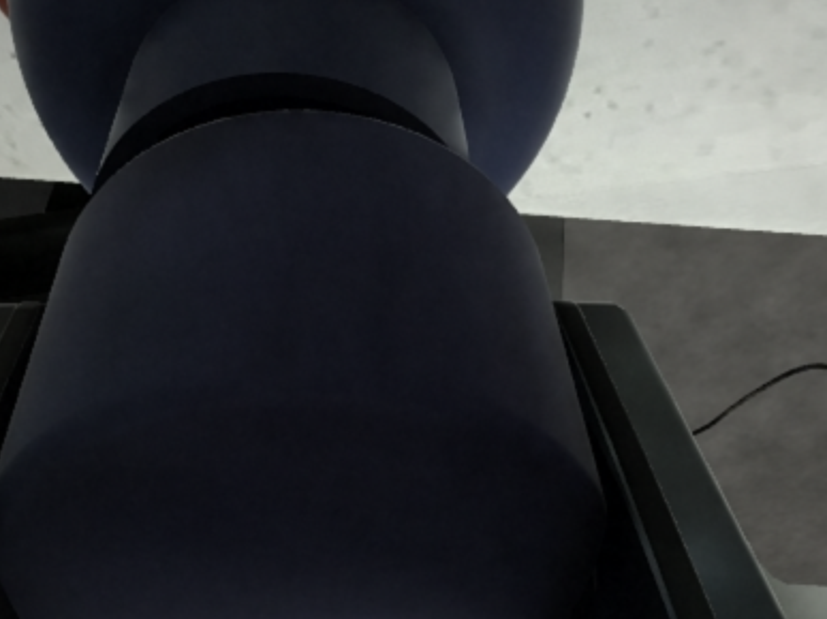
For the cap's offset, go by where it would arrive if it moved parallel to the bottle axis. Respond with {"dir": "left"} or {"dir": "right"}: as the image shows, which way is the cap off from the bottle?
{"dir": "right"}

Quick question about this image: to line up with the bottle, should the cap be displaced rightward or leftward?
It should be displaced leftward.

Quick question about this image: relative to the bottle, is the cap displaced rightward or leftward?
It's displaced rightward.

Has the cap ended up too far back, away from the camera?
Yes

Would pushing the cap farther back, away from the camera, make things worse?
Yes

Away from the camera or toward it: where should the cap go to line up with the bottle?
Toward it
